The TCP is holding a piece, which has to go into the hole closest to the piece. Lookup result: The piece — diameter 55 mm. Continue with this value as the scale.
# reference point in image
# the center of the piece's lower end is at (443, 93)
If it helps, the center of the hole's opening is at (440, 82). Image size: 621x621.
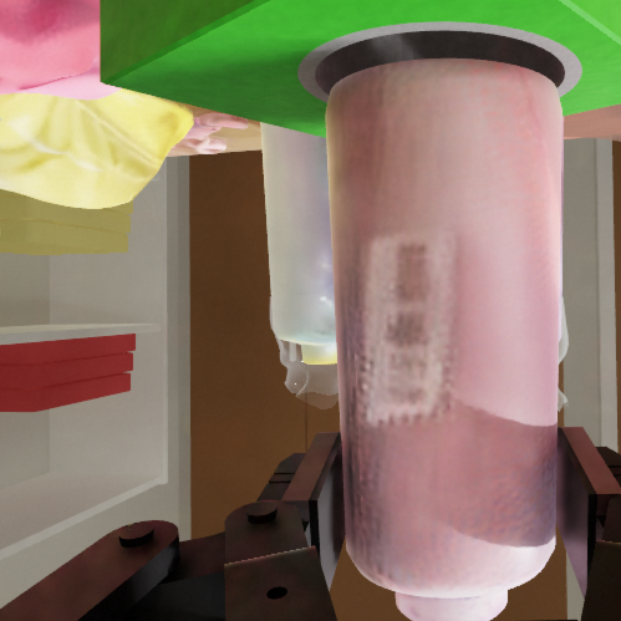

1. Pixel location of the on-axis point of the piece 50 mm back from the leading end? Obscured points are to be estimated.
(446, 305)
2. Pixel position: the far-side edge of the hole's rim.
(440, 117)
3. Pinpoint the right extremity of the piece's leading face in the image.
(555, 92)
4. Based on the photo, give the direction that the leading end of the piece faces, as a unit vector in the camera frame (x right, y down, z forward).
[-0.02, -1.00, 0.01]
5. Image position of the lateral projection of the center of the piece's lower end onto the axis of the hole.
(440, 89)
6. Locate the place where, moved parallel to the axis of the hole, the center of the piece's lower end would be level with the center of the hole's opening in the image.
(443, 86)
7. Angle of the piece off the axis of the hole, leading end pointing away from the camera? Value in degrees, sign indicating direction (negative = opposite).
-0.4
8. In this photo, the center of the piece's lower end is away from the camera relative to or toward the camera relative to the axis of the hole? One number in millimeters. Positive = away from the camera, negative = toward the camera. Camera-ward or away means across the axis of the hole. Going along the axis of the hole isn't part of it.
+3.0
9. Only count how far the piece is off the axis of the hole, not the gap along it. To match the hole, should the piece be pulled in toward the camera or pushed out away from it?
Pulled in
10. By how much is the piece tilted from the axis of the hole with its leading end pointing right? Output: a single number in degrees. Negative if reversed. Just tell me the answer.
-0.2
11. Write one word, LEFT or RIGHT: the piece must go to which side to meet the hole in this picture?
LEFT
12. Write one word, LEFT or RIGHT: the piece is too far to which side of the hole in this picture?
RIGHT
